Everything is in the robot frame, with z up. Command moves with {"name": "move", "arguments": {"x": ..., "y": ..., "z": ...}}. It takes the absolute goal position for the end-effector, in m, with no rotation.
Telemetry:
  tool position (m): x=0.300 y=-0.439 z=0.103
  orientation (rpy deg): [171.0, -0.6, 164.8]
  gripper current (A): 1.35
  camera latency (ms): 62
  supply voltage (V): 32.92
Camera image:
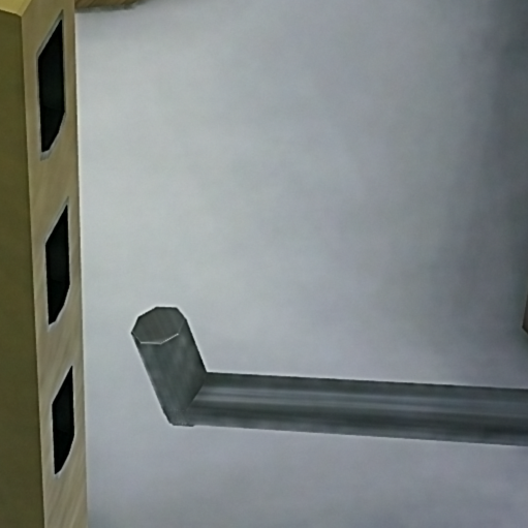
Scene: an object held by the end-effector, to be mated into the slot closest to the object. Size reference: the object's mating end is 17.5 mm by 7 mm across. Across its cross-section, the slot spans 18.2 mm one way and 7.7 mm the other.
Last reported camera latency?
62 ms
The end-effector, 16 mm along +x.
{"name": "move", "arguments": {"x": 0.316, "y": -0.439, "z": 0.103}}
